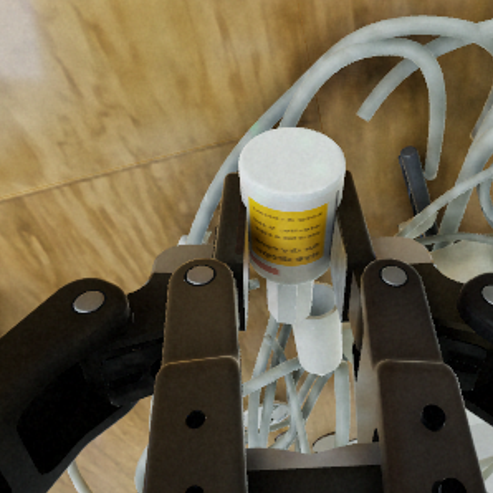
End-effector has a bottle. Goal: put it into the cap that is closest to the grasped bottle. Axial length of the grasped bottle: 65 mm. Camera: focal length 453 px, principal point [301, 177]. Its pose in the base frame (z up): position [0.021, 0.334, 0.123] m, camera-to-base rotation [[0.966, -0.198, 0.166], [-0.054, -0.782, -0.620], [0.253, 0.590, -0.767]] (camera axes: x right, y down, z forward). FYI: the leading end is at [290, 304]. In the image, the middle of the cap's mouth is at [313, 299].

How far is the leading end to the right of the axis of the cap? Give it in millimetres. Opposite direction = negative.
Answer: -8.4
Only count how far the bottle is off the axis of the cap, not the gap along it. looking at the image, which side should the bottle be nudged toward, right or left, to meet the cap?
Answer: right
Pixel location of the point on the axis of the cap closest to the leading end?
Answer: [311, 282]
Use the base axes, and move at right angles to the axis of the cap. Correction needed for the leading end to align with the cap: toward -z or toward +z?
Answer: -z
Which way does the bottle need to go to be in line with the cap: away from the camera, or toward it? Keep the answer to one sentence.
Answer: It needs to go away from the camera.
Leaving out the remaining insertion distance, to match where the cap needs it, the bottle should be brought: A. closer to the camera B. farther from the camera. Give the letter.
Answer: B
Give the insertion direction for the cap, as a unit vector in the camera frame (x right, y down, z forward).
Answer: [0.10, 0.88, 0.46]
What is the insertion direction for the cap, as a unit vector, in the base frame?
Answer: [0.00, -0.98, 0.19]
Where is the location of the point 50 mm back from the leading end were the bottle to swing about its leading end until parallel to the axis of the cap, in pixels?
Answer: [270, 172]
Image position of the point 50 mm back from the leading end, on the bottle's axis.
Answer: [291, 200]
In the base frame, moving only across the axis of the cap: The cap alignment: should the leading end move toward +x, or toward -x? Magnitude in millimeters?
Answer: +x, 9.7 mm
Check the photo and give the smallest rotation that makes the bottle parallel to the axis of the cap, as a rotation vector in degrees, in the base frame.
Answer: [-17, 1, 3]
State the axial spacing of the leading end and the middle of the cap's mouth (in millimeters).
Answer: 7.9 mm
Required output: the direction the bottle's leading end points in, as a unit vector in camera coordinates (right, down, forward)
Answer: [-0.02, 0.73, 0.68]
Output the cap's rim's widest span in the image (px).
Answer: 45 px
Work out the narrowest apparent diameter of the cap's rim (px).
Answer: 32 px
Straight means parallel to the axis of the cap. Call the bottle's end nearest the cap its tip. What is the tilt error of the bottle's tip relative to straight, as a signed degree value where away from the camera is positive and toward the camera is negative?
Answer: +16°
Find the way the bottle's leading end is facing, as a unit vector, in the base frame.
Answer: [-0.06, -0.99, -0.10]
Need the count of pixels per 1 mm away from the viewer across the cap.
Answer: 2.0
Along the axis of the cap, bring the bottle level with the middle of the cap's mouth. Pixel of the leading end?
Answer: [292, 321]
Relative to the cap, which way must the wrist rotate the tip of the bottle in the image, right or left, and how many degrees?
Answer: Right, 6 degrees
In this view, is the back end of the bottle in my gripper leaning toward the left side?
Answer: No
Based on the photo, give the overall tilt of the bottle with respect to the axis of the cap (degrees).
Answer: 17 degrees
